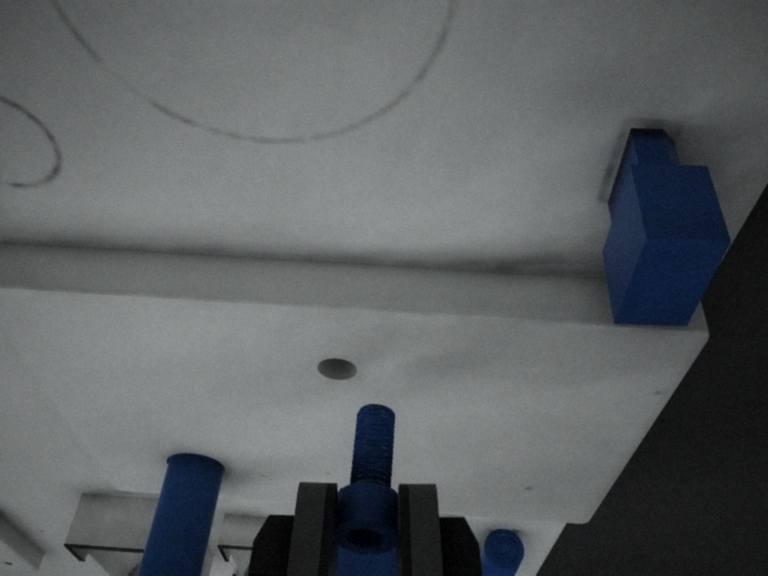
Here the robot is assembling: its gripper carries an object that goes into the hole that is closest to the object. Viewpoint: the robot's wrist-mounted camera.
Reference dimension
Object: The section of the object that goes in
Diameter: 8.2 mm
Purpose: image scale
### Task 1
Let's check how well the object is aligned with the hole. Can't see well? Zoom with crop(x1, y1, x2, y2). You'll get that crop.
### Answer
crop(240, 276, 540, 576)
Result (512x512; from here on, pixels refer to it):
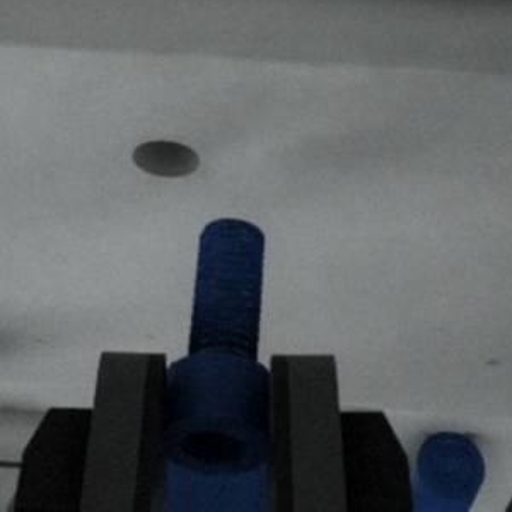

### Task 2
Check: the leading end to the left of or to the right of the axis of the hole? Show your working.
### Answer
Leading end at (232, 235), hole at (166, 160)
Gap along the axis ≈ 11.2 mm
Pushed straight in, it lands at (239, 159)
Its miss has a component of 72.5 px right
Scale that way ≈ 7.6 px/mm
Offset = 72.5 / 7.6 = 9.5 mm
Answer: Right

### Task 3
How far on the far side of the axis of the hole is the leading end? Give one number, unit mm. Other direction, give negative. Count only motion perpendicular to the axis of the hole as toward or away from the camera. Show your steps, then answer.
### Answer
Leading end at (232, 235), hole at (166, 160)
Gap along the axis ≈ 11.2 mm
Pushed straight in, it lands at (239, 159)
Its miss has a component of 8.7 px to the near side
Scale that way ≈ 4.0 px/mm
Offset = 8.7 / 4.0 = 2.2 mm
Answer: -2.2

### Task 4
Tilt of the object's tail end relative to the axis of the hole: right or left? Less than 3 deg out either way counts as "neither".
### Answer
neither

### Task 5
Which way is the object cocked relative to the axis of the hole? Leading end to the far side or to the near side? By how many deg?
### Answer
Far side, 10 deg
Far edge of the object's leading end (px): (229, 255)
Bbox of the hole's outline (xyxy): [132, 141, 199, 177]
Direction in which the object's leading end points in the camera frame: [0.06, -0.67, 0.74]
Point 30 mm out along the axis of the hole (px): (137, 379)
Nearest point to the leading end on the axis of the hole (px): (156, 235)
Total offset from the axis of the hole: 9.8 mm
